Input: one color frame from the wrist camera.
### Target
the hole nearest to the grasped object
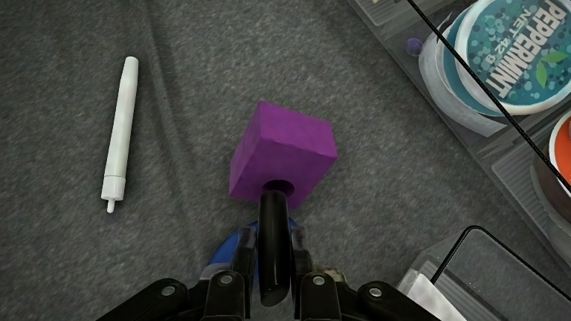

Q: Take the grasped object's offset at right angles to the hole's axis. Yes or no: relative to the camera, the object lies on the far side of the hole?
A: No

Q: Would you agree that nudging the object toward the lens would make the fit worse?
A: Yes

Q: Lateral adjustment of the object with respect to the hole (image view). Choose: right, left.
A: Right

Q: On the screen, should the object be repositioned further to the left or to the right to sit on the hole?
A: It should be repositioned further to the right.

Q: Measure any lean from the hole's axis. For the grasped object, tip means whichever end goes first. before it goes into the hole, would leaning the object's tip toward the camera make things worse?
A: yes

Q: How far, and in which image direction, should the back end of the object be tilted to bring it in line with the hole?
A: 2.0° to the right

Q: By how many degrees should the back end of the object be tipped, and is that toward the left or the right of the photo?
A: 2.0°, toward the right.
